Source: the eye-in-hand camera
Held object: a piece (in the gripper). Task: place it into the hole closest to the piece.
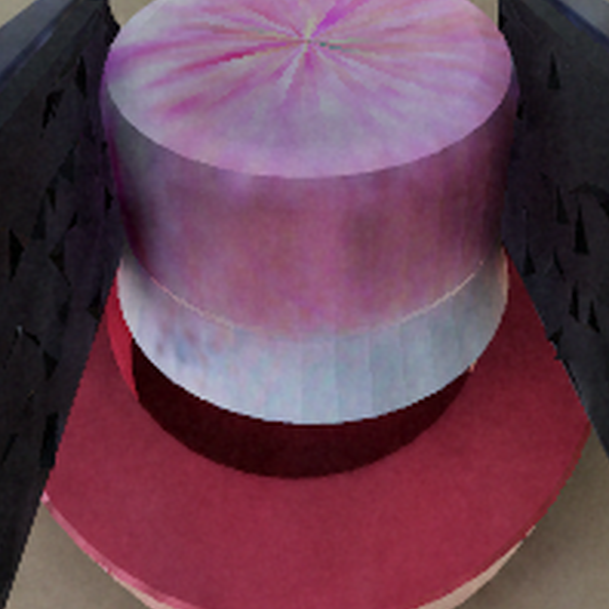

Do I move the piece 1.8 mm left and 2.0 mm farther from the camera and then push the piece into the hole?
Not yet. Tilt the piece's back end 19 degrees closer to the camera, pivoting on its leading end. Then make that move, and guide it straight in.
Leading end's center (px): [311, 255]
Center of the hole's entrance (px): [295, 275]
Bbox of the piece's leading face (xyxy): [118, 138, 506, 423]
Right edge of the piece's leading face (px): [503, 248]
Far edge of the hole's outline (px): [287, 119]
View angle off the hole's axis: 25 degrees
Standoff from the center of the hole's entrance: 8.6 mm
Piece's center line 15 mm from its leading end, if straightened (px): [308, 178]
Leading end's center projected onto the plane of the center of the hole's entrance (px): [313, 291]
